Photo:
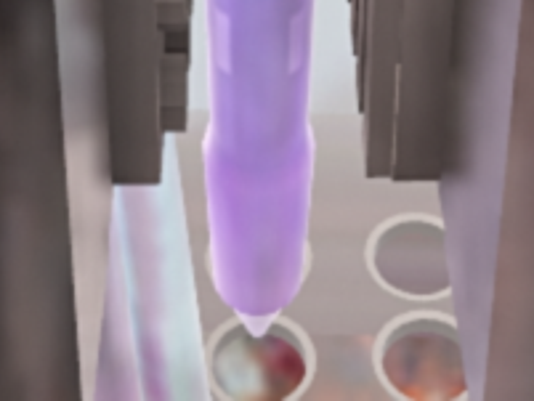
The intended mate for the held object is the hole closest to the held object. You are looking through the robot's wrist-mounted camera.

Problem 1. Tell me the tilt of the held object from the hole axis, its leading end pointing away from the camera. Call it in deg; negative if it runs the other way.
11.2
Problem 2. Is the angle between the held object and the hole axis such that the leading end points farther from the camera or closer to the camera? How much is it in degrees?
Farther, 11.2°
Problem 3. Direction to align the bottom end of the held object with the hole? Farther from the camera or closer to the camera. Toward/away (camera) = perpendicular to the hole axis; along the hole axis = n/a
Closer
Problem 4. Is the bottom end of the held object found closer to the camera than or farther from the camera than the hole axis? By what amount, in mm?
Farther, 3.1 mm
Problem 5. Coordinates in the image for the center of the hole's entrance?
[259, 360]
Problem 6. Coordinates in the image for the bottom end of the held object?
[257, 332]
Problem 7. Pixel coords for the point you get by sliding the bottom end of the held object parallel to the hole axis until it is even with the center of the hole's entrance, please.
[257, 337]
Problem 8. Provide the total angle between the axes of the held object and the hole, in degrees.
11.2°
